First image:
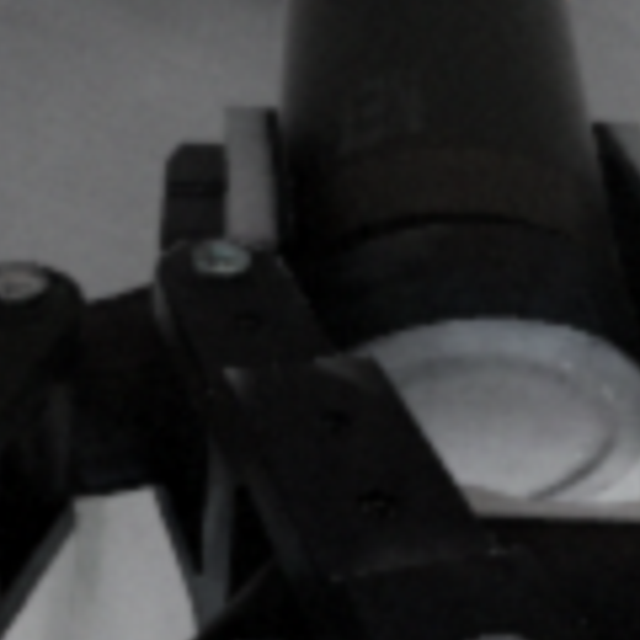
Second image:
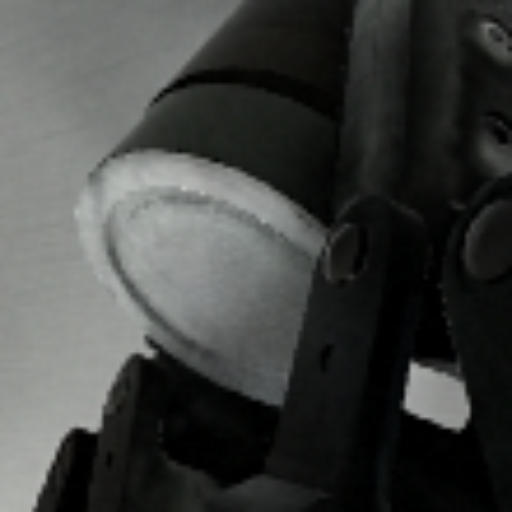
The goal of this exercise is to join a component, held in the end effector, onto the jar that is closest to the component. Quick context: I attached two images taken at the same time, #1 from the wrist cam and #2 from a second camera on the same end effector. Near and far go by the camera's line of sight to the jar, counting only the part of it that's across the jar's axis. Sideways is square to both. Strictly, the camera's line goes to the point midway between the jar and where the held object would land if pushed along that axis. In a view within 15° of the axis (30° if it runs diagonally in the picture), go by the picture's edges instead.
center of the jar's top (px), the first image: (443, 331)
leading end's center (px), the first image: (448, 341)
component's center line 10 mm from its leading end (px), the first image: (460, 418)
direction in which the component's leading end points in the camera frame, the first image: [-0.02, -0.73, 0.68]
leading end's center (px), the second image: (272, 217)
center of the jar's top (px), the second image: (276, 204)
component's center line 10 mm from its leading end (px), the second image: (234, 275)
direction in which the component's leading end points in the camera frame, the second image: [0.45, -0.59, 0.68]
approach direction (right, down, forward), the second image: [0.40, -0.55, 0.73]
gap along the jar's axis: 2 mm
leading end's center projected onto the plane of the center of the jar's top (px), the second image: (278, 208)
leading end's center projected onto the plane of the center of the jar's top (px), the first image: (447, 329)
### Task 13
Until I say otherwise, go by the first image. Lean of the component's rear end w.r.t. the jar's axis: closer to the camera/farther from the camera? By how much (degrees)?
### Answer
farther, 1.4°
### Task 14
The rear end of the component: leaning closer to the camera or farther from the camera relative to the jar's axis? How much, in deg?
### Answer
farther, 1.4°
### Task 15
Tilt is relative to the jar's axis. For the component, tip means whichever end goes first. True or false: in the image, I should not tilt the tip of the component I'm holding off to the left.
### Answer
True
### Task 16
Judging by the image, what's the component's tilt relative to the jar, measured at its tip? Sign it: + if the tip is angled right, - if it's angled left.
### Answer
-4.2°
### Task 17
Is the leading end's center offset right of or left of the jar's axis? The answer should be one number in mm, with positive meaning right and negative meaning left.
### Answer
0
